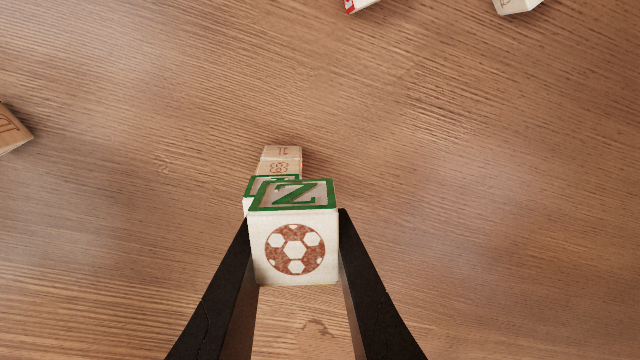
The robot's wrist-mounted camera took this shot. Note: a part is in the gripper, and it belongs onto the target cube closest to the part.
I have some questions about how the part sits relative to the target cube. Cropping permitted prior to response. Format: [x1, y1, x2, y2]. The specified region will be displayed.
[140, 80, 380, 320]
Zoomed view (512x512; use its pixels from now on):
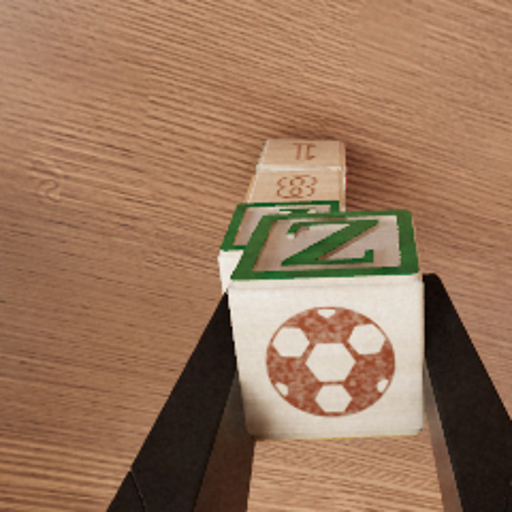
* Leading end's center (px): [341, 279]
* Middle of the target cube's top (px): [284, 302]
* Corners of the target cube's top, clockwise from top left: [216, 252], [342, 246], [346, 348], [230, 355]
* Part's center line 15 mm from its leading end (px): [336, 316]
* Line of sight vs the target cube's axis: 33°
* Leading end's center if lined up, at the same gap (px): [277, 359]
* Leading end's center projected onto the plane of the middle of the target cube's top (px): [339, 231]
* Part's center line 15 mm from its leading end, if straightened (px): [342, 322]
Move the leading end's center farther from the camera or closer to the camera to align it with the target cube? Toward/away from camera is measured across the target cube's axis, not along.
Farther
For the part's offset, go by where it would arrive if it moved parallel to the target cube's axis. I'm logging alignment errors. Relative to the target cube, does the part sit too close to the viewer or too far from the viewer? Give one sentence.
It sits too close to the viewer.
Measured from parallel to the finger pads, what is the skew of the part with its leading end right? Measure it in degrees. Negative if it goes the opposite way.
0
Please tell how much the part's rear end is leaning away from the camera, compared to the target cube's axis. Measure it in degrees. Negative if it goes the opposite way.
-4
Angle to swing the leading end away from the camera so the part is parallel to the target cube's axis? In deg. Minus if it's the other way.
-4
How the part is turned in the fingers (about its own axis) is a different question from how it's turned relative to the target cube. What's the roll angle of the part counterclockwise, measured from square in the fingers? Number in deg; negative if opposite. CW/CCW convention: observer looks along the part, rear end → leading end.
-1
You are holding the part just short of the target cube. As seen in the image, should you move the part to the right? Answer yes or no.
No
